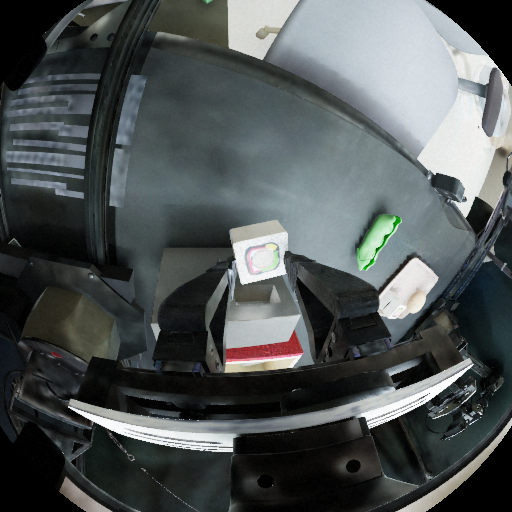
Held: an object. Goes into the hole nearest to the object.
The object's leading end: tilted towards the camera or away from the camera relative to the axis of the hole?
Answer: Away
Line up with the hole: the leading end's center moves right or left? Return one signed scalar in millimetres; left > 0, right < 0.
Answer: 0
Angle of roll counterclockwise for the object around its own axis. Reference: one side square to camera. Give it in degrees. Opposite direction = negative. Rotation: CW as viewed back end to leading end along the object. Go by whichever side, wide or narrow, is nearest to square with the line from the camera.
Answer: 11
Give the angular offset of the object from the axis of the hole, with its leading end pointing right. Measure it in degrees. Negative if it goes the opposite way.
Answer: 14
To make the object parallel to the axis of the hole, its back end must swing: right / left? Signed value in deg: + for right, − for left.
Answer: 14
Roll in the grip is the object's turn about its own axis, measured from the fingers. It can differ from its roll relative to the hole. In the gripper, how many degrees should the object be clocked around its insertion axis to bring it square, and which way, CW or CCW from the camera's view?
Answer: 10° CW
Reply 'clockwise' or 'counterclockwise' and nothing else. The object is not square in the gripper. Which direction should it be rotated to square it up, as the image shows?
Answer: clockwise
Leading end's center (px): (261, 271)
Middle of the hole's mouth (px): (256, 294)
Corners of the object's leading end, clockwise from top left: (236, 268), (279, 258), (288, 273), (241, 284)
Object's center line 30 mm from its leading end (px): (258, 238)
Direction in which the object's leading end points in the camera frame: [0.10, 0.81, 0.57]
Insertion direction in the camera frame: [-0.15, 0.81, 0.56]
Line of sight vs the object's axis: 51 degrees
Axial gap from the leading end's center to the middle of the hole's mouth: 26 mm
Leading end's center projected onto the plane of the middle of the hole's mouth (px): (256, 294)
